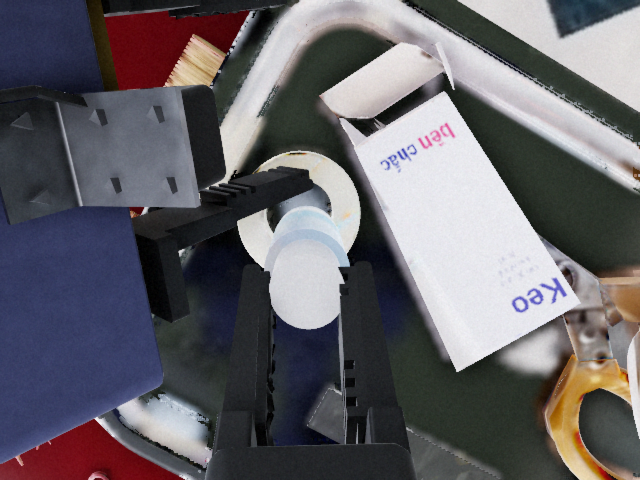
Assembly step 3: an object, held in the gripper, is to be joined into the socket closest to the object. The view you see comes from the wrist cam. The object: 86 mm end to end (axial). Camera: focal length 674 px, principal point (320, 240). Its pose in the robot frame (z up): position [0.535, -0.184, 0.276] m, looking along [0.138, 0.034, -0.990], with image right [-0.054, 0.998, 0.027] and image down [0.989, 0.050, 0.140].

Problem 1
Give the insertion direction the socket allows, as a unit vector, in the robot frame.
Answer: [0.00, 0.00, -1.00]

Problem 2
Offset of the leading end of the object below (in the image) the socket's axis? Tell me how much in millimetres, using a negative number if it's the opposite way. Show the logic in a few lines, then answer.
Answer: Leading end at (307, 236), socket at (298, 215)
Gap along the axis ≈ 28.6 mm
Pushed straight in, it lands at (306, 226)
Its miss has a component of 10.9 px toward the bottom of the picture
Scale that way ≈ 2.6 px/mm
Offset = 10.9 / 2.6 = 4.2 mm
Final answer: 4.2

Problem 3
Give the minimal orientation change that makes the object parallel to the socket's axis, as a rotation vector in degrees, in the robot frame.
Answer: [-1, 0, 0]

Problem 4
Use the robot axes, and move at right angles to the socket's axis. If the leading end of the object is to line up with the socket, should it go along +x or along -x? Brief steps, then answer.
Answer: Move right ≈ -3.0 mm, along [-0.05, 1.00, 0.00]
Move toward the bottom of the picture ≈ -4.2 mm, along [1.00, 0.05, 0.00]
x: -3.0 × -0.05 + -4.2 × 1.0 = -4.0 mm
Final answer: -x

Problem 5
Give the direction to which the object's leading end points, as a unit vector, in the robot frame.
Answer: [0.00, 0.01, -1.00]
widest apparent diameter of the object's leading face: 62 px
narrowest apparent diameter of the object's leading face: 60 px
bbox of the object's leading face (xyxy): [276, 205, 338, 266]
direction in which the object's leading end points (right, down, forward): [-0.02, -0.14, 0.99]
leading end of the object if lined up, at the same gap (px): (298, 224)
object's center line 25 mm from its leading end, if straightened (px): (307, 247)
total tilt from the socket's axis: 1°
